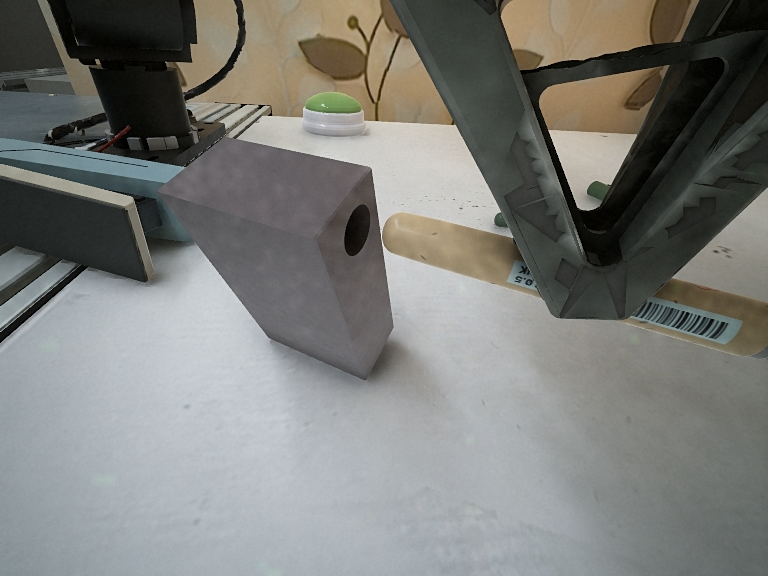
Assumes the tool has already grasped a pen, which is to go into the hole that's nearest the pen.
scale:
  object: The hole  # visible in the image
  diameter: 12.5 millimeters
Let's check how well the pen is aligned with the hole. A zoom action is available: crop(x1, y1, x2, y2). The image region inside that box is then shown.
crop(330, 100, 570, 340)
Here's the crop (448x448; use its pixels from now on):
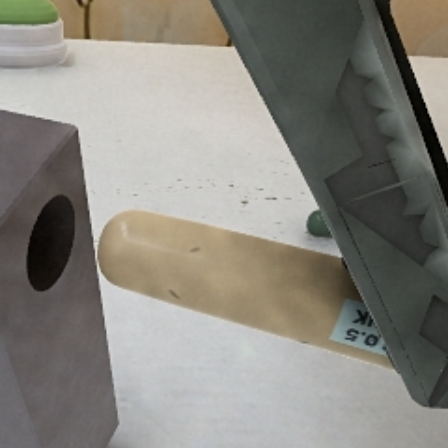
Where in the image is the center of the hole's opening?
(52, 244)
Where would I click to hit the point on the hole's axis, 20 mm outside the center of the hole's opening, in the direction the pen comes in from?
(202, 286)
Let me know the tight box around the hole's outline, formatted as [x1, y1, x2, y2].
[26, 194, 75, 291]
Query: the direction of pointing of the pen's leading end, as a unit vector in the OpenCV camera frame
[-0.95, -0.28, 0.15]
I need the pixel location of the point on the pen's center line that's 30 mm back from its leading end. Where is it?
(329, 303)
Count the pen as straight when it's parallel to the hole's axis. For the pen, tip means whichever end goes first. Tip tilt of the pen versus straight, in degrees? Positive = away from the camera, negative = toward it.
-10°
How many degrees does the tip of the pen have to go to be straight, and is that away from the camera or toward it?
10°, away from the camera
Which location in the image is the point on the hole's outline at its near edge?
(29, 238)
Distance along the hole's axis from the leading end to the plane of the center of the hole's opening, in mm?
4 mm
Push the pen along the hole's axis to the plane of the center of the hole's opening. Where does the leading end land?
(71, 233)
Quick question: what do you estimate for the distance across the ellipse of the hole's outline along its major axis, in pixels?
99 px
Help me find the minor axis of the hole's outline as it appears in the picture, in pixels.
43 px
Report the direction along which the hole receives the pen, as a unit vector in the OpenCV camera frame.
[-0.90, -0.30, 0.32]
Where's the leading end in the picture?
(100, 241)
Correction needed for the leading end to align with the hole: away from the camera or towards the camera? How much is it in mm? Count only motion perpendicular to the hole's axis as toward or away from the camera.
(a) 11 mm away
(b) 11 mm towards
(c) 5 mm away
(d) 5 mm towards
d
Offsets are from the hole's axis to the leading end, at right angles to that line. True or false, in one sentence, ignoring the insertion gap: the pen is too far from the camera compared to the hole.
True, it is too far from the camera.
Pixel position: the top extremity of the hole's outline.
(64, 195)
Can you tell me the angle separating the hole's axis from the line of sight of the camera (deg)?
64°
